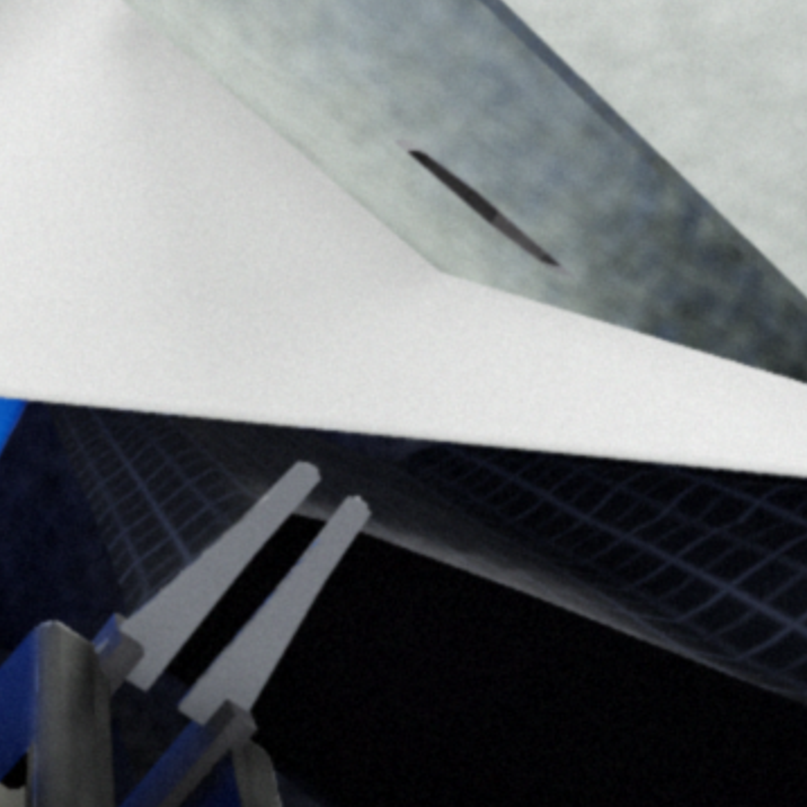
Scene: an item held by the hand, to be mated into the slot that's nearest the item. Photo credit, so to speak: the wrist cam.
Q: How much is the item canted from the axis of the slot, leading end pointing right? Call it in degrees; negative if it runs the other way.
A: 0

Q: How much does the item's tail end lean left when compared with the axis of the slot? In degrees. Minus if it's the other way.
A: 0

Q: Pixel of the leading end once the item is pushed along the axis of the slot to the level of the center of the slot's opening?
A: (530, 247)

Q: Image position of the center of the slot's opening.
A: (483, 208)

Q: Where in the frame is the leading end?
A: (338, 483)

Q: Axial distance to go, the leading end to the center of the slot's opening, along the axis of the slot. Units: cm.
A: 2.78 cm

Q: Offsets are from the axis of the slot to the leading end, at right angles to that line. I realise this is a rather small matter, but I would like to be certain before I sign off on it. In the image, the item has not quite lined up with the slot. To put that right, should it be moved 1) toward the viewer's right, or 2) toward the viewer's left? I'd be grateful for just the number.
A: 2

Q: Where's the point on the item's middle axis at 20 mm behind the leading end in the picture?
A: (209, 640)

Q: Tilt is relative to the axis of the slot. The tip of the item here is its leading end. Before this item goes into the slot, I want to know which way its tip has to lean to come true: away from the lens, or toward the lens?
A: Away from the lens

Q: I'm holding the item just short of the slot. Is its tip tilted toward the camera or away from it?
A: Toward the camera.

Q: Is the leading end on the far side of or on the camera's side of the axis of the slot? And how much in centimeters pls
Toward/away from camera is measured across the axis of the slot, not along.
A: 0.24 cm to the far side

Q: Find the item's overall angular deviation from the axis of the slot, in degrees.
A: 4
